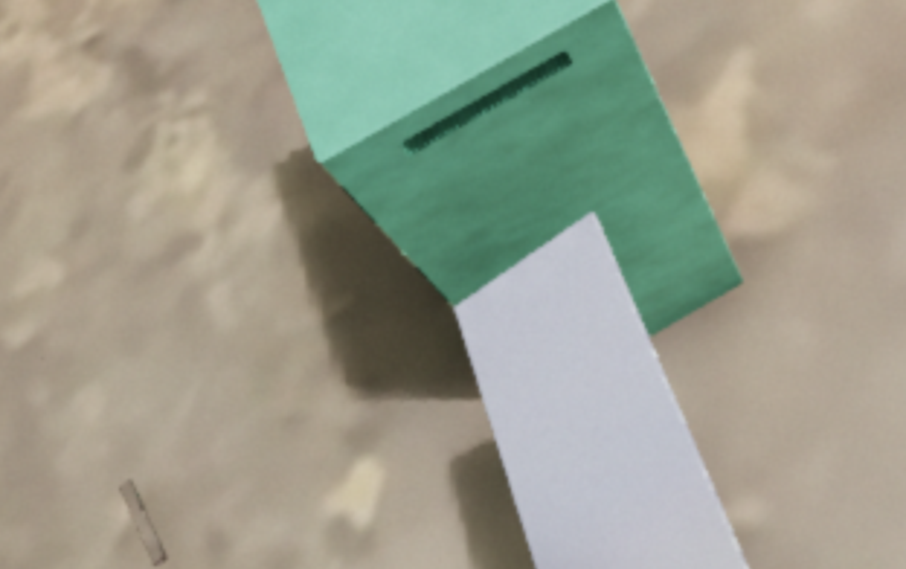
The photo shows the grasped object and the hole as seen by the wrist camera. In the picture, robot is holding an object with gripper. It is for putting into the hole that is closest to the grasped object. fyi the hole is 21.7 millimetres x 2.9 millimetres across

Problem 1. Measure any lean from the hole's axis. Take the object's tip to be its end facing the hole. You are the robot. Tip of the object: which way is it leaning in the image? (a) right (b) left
a

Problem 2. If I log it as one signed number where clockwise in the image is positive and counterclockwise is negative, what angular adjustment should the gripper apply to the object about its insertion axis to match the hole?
14°

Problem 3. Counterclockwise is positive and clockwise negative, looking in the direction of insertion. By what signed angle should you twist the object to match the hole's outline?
-14°

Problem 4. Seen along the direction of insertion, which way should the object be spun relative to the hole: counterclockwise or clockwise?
It should be spun clockwise.

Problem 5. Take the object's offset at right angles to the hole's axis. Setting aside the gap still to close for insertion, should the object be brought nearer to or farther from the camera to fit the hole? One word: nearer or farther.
nearer

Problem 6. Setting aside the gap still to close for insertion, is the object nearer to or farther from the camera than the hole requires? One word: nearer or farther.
farther

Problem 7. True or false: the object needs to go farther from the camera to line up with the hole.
False

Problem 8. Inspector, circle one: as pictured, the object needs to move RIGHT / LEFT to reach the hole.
Right

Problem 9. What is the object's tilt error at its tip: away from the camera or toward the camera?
The tip is off by 2° away from the camera.

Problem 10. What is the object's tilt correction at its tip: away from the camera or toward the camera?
The tip needs 2° toward the camera.

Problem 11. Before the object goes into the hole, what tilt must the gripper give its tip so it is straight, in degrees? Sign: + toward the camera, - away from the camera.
+2°
